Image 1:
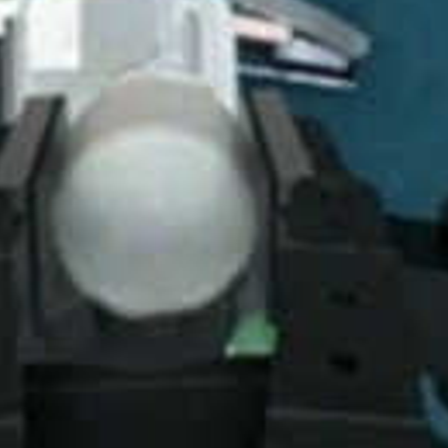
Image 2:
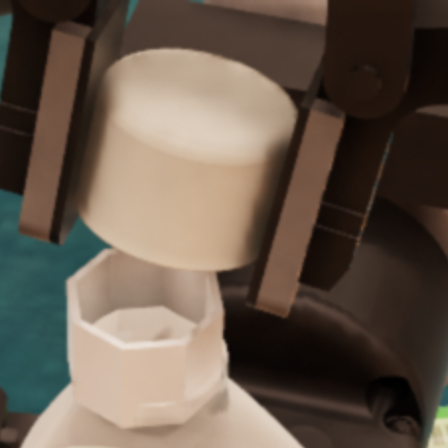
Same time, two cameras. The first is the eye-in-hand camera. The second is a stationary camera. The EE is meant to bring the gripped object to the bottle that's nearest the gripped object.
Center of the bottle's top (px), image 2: (145, 295)
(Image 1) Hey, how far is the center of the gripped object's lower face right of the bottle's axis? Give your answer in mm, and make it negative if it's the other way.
-5
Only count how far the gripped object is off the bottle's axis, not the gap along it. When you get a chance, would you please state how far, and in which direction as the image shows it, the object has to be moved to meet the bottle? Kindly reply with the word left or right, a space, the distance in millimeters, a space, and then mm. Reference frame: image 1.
right 5 mm
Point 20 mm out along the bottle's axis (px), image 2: (146, 200)
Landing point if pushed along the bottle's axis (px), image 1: (143, 141)
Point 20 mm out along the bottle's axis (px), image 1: (183, 167)
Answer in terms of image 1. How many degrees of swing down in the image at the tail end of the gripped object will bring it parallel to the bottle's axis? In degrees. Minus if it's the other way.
-11
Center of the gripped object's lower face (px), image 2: (174, 213)
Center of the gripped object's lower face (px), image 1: (155, 166)
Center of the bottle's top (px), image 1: (166, 141)
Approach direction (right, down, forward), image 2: [-0.03, 0.69, 0.72]
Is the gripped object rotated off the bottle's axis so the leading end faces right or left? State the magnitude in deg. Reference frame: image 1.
8 degrees right
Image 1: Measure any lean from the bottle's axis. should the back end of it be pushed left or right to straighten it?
right
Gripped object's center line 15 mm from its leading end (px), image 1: (154, 208)
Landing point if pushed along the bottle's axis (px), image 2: (172, 301)
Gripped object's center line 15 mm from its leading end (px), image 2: (194, 131)
